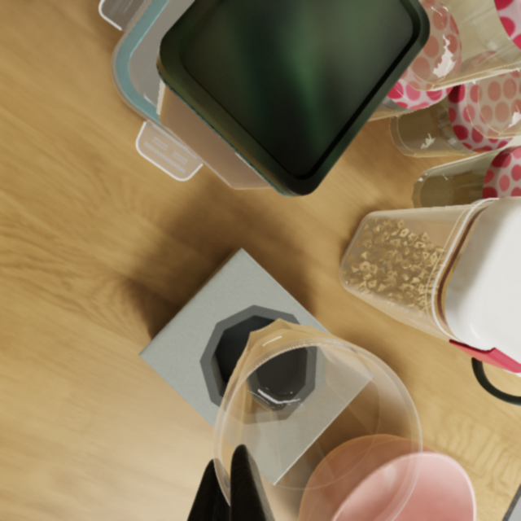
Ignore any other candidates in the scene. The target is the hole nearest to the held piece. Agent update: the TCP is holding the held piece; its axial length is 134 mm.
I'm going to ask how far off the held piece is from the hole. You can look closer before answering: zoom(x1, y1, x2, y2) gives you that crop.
zoom(180, 250, 410, 480)
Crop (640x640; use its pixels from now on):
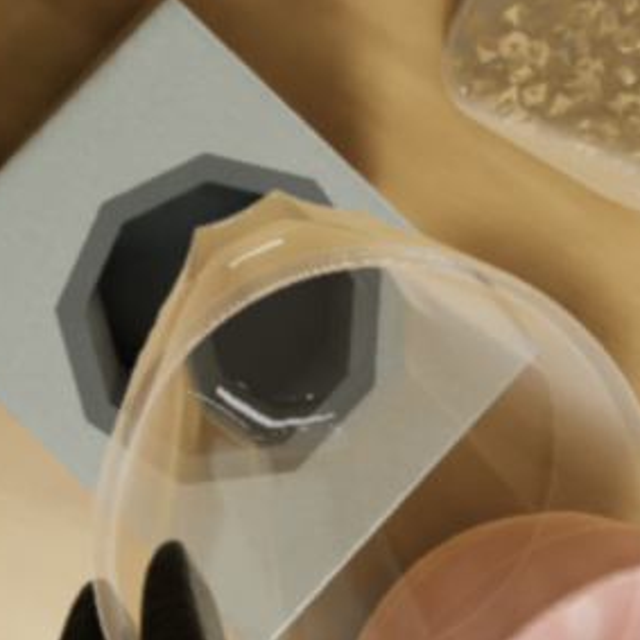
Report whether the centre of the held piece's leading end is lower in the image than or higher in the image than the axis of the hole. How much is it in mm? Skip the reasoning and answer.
higher, 1 mm
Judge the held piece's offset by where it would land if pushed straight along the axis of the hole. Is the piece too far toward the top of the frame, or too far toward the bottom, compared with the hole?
Too far toward the top
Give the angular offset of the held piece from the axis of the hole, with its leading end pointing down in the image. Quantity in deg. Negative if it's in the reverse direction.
0
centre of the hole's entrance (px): [222, 319]
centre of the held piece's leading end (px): [288, 316]
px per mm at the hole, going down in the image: 3.6
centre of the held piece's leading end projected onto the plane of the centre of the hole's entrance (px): [287, 314]
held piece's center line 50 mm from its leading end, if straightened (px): [310, 370]
